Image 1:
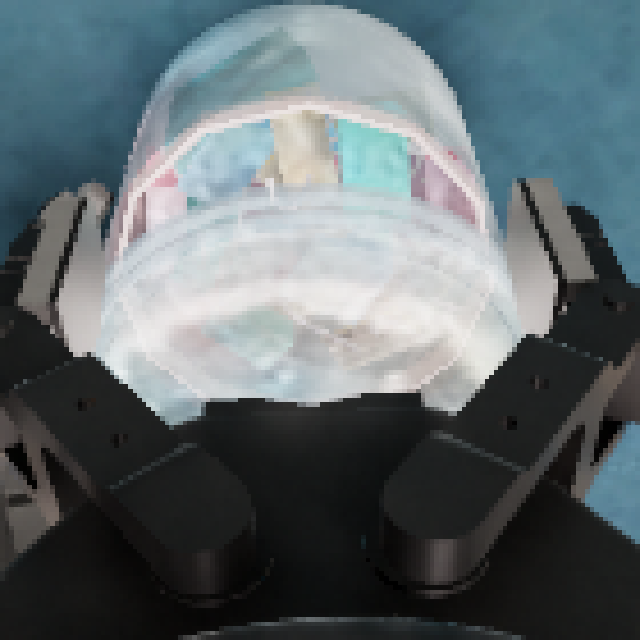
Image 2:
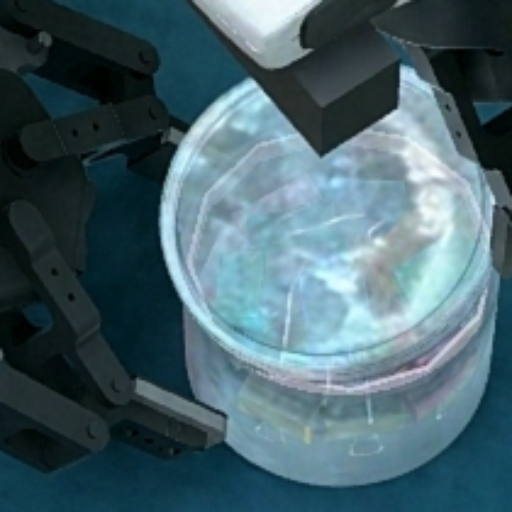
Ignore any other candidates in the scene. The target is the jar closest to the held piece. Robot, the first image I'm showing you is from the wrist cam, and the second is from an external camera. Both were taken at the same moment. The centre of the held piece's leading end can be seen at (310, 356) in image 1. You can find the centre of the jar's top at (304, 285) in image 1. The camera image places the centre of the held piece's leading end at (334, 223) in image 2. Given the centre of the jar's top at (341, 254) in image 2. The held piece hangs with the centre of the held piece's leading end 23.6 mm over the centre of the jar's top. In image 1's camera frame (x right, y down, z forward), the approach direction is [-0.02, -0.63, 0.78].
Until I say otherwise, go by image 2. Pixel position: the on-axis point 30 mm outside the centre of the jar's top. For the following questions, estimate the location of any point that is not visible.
(342, 204)
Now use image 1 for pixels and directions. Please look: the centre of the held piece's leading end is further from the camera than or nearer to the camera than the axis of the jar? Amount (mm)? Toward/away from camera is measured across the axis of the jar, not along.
4 mm further
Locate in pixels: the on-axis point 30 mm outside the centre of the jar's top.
(305, 361)
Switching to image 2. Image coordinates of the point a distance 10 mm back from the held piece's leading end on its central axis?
(329, 211)
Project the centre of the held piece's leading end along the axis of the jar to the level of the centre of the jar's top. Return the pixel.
(333, 262)
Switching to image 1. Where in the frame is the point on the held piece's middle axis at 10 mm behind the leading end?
(311, 390)
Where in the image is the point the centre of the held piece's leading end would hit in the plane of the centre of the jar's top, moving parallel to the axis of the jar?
(308, 297)
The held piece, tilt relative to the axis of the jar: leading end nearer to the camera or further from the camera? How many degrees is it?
12 degrees nearer
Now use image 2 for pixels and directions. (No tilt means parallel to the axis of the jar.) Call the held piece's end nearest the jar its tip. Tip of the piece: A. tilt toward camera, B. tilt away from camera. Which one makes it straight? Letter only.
A
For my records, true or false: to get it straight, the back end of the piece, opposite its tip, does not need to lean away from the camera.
False
